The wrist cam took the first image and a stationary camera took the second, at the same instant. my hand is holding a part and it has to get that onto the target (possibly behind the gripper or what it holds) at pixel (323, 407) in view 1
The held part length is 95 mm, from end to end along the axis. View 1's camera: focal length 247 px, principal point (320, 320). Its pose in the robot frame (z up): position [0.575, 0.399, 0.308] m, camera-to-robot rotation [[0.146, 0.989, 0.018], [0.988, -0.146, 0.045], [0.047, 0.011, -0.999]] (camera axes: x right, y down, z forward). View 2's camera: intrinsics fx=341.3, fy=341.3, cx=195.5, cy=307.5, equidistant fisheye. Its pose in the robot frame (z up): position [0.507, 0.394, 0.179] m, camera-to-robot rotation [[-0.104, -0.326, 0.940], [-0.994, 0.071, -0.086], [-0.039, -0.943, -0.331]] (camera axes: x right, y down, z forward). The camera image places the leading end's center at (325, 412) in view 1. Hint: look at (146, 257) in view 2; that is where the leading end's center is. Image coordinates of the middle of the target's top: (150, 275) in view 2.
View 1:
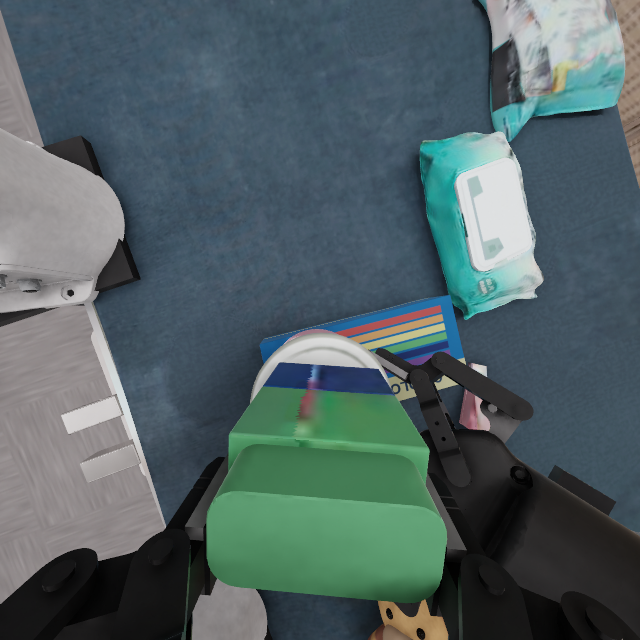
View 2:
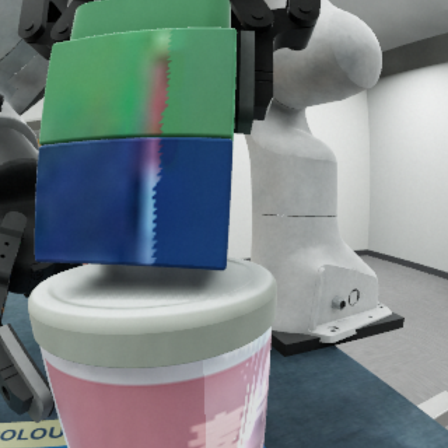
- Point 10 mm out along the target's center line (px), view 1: (324, 413)
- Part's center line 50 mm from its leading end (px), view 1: (323, 470)
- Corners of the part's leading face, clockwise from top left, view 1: (278, 361), (379, 368), (370, 461), (275, 454)
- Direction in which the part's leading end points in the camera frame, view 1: [0.04, -0.12, 0.99]
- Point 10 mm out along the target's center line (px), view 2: (148, 249)
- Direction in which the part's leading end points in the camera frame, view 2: [-0.05, 0.97, 0.23]
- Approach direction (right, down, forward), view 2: [0.04, 0.94, 0.33]
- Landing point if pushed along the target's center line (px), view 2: (147, 274)
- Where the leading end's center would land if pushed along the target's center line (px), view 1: (324, 408)

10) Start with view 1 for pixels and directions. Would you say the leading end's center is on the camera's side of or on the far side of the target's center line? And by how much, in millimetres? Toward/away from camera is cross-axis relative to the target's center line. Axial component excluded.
Far side, 0.8 mm

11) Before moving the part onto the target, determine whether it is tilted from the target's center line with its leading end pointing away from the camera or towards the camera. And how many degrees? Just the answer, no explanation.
Towards, 5°

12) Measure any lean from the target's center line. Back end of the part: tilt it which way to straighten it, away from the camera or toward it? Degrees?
Toward the camera, 5°

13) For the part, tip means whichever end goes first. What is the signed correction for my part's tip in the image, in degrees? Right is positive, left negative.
-6°

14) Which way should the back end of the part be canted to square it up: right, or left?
It should be canted right.
